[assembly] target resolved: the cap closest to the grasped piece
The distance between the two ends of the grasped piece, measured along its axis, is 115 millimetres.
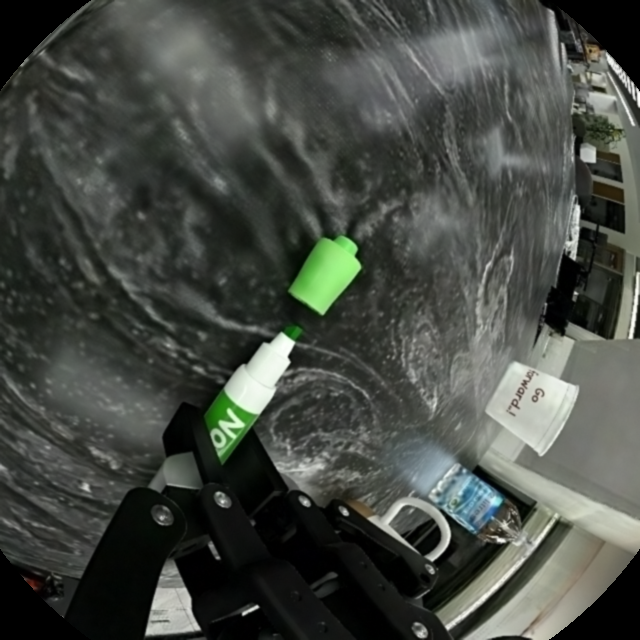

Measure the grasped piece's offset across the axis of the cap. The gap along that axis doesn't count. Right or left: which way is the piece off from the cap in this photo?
It's off to the right.

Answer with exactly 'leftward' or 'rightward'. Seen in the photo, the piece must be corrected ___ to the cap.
leftward

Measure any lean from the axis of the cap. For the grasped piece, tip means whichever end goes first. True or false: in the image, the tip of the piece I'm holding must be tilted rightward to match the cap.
False

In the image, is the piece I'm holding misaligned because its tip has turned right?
Yes
